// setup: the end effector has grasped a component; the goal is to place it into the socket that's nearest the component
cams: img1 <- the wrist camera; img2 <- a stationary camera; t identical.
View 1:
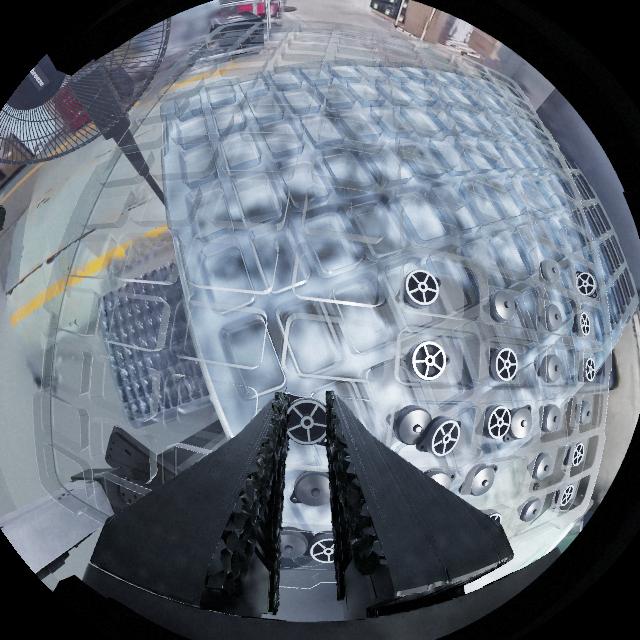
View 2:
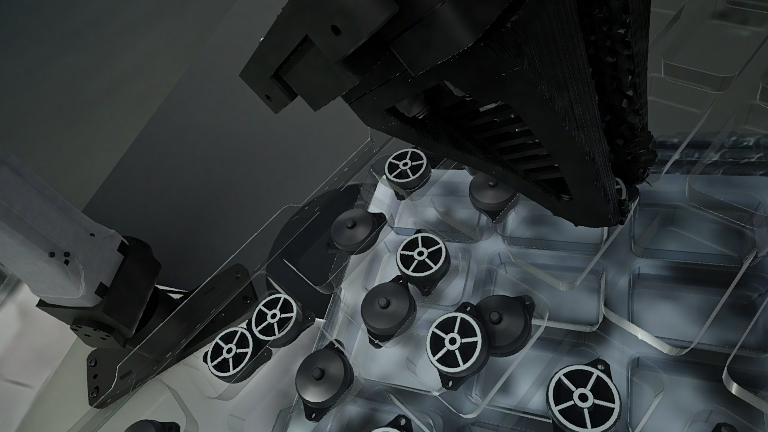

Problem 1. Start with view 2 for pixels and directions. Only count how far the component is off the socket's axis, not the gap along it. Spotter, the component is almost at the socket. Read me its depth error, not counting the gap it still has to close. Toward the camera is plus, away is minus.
-5 mm

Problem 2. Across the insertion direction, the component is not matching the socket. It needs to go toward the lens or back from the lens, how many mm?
Toward the lens, 5 mm.

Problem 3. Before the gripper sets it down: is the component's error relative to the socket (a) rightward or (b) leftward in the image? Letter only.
a

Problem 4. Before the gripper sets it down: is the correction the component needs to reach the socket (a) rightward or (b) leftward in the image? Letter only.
b
